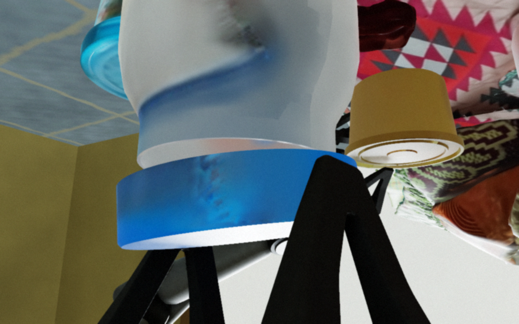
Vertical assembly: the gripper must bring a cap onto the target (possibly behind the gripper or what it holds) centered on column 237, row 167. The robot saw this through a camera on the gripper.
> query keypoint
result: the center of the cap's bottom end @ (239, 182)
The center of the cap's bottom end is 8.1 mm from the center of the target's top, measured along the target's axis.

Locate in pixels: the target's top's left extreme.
(138, 165)
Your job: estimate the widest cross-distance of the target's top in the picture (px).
199
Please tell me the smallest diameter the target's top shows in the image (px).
49
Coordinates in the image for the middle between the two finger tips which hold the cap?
(248, 192)
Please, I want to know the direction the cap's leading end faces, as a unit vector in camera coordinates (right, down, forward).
[-0.11, -0.96, 0.24]
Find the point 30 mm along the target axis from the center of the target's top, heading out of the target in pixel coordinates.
(235, 250)
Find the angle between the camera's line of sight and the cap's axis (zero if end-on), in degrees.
78.7
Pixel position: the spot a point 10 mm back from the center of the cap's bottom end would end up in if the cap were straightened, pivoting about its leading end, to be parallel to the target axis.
(238, 212)
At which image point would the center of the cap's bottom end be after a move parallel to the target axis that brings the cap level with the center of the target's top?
(239, 159)
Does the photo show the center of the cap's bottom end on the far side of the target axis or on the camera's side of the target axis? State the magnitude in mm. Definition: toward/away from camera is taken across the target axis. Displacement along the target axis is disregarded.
12.1 mm to the camera's side
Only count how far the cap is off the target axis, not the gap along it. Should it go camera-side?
No.
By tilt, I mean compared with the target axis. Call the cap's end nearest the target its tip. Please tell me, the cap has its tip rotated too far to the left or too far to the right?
Too far to the left.
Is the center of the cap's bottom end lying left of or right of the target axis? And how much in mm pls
0.6 mm right
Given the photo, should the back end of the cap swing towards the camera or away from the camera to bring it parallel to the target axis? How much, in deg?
0.4° towards
